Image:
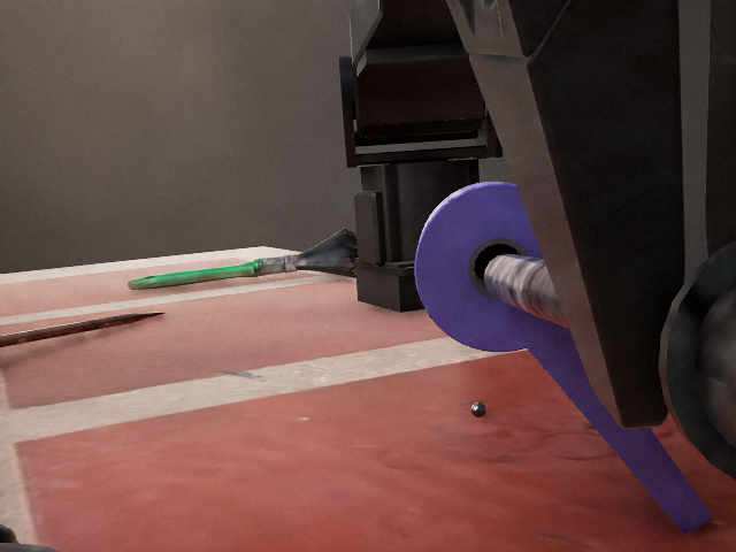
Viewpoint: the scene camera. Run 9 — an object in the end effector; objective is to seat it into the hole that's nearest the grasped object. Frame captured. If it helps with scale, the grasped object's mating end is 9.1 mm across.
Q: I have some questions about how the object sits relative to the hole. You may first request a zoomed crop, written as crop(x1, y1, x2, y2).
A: crop(460, 210, 590, 340)
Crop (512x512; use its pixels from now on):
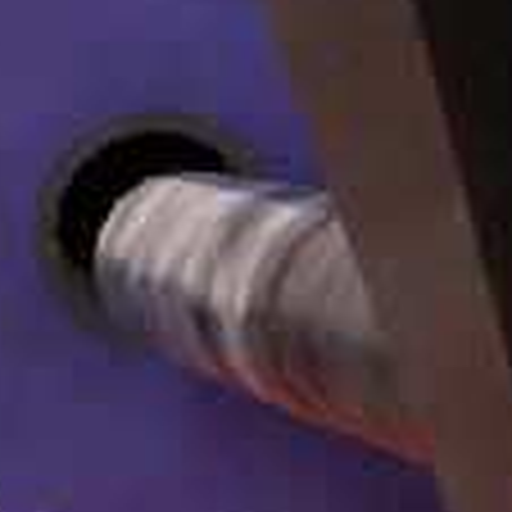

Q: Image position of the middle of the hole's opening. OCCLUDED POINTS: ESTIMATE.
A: [156, 231]

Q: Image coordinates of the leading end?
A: [181, 261]

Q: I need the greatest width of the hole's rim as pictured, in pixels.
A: 206 px

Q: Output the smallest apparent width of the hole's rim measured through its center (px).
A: 198 px

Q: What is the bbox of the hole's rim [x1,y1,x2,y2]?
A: [55, 131, 257, 330]

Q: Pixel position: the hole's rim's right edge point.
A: [259, 232]

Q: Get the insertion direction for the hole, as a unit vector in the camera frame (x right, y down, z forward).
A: [0.09, -0.12, 0.99]

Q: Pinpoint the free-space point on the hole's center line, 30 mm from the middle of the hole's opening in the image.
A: [204, 314]

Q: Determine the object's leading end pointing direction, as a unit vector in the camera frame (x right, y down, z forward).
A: [-0.02, -0.05, 1.00]

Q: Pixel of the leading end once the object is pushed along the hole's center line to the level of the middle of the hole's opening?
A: [177, 254]

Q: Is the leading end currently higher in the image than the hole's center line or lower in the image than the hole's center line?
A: lower

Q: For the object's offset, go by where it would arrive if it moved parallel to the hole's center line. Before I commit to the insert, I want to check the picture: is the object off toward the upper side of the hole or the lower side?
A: It's off toward the lower side in the picture.

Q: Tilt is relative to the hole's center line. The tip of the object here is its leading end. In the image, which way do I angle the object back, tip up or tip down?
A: Tip up

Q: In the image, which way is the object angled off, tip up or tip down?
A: Tip down

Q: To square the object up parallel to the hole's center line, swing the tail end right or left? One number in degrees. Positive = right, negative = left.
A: -6.3

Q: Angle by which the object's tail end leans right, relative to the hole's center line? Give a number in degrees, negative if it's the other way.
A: 6.3
